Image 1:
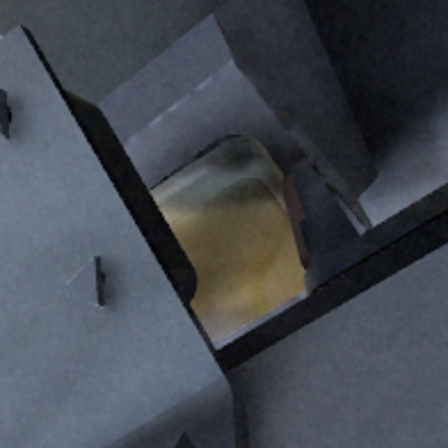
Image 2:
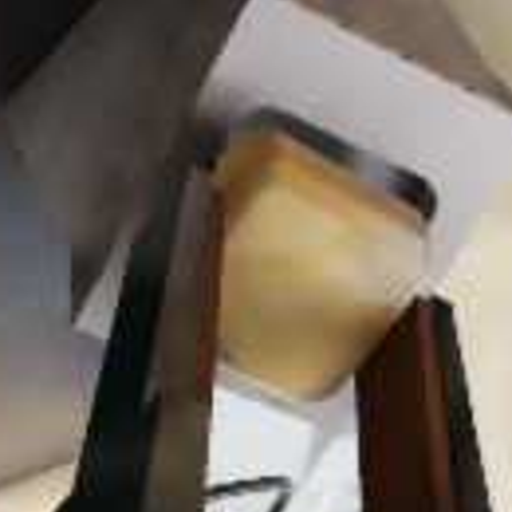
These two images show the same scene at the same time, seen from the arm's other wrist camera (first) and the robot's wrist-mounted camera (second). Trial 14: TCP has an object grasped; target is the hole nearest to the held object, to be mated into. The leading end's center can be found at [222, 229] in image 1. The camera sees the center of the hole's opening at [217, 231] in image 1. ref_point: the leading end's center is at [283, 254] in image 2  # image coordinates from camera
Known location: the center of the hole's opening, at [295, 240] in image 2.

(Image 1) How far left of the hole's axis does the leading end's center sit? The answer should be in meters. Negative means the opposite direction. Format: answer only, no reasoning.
-0.001
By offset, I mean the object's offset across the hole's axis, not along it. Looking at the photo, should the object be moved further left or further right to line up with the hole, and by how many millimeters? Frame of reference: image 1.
Further left, 1 mm
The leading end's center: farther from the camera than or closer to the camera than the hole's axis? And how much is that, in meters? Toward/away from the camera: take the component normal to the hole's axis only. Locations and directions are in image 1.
0.002 m closer
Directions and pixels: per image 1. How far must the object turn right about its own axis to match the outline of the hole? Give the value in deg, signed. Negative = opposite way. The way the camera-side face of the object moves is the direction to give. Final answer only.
-4
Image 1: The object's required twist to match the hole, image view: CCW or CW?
CCW
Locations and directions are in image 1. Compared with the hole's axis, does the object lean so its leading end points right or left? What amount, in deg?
1 degree right
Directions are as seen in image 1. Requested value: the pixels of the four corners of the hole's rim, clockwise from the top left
[100, 225], [236, 123], [330, 236], [200, 324]
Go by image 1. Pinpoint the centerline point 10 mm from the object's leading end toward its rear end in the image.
[228, 254]
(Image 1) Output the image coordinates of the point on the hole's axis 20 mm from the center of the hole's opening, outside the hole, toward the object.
[233, 285]
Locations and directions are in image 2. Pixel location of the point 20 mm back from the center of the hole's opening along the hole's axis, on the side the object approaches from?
[318, 303]
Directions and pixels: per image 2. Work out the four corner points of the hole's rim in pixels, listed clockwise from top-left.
[250, 94], [451, 190], [335, 370], [142, 290]
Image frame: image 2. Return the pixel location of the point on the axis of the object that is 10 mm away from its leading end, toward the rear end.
[291, 288]
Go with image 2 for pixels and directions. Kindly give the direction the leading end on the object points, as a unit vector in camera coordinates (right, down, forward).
[-0.06, -0.50, 0.87]
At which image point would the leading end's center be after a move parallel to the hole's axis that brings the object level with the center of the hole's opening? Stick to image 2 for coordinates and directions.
[280, 245]
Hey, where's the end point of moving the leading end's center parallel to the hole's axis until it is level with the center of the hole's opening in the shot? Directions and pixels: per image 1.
[219, 221]
